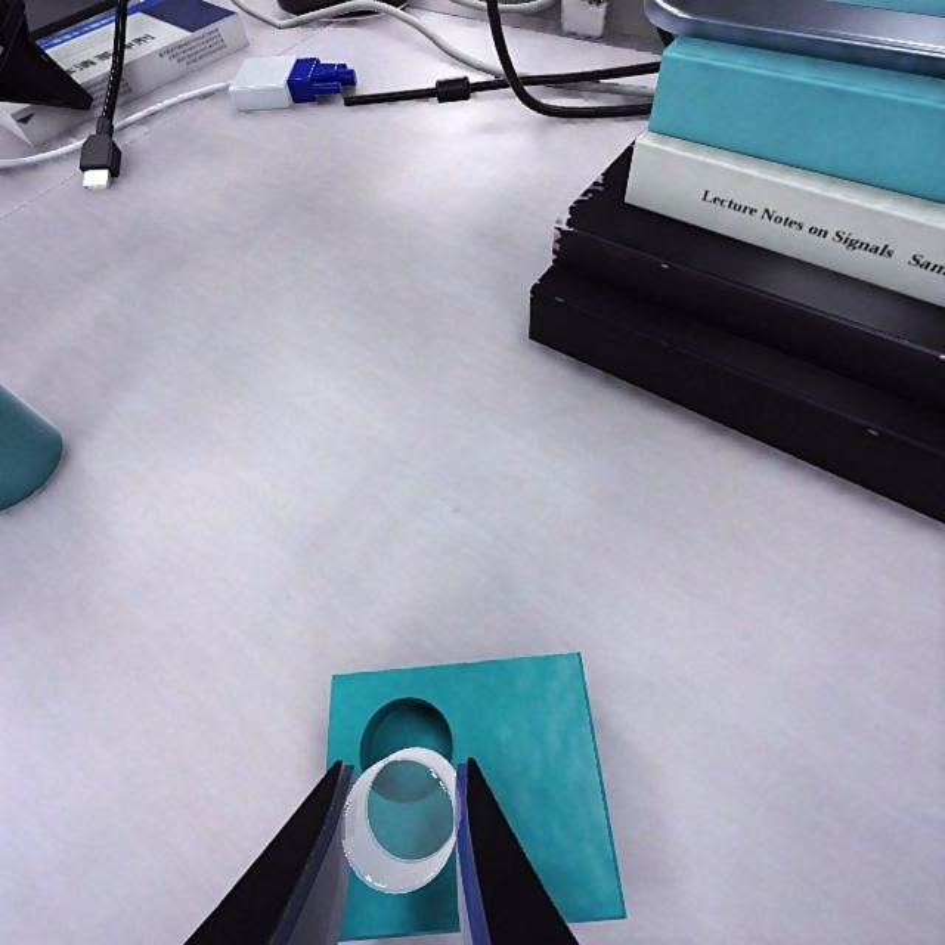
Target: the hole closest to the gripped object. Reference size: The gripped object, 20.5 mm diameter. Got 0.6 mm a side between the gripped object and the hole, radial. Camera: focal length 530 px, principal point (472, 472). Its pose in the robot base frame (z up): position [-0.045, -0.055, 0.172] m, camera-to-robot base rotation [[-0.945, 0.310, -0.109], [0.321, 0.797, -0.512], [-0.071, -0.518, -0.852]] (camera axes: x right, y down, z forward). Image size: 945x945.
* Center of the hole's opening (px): (405, 747)
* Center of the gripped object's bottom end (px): (413, 803)
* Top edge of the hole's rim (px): (408, 697)
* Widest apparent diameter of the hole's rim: 107 px
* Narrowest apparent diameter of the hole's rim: 92 px
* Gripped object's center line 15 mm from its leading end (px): (405, 813)
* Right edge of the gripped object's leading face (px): (463, 803)
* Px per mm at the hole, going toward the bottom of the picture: 4.9
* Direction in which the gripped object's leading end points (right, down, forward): [0.00, 0.44, 0.90]
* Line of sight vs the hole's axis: 11.1°
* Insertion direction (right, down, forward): [0.07, 0.52, 0.85]
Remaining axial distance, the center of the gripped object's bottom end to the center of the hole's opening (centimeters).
Hard to tell when looking along the axis: roughly 0.00 to 1.50 cm. A look from the side would help.
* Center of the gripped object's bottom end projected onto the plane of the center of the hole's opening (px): (420, 802)
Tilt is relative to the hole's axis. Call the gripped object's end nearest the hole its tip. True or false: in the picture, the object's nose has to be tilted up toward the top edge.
False
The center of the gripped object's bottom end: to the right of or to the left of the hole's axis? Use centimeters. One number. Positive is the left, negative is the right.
-0.39
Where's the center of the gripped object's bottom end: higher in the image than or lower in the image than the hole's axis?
Lower
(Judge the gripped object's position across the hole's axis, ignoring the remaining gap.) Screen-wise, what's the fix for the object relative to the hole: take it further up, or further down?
Take it further up on the screen.
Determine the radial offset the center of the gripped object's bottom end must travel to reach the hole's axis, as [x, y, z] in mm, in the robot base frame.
[0.2, -11.5, 0.0]
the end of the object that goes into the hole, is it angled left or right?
left
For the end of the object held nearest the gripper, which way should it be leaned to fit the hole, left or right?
left
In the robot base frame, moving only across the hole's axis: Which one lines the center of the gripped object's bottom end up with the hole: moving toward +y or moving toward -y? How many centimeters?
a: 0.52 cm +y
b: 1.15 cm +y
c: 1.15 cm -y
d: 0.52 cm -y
c
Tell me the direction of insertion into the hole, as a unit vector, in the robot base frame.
[0.00, 0.00, -1.00]
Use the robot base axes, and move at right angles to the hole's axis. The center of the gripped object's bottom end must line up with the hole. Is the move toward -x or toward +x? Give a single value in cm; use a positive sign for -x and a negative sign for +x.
-0.02
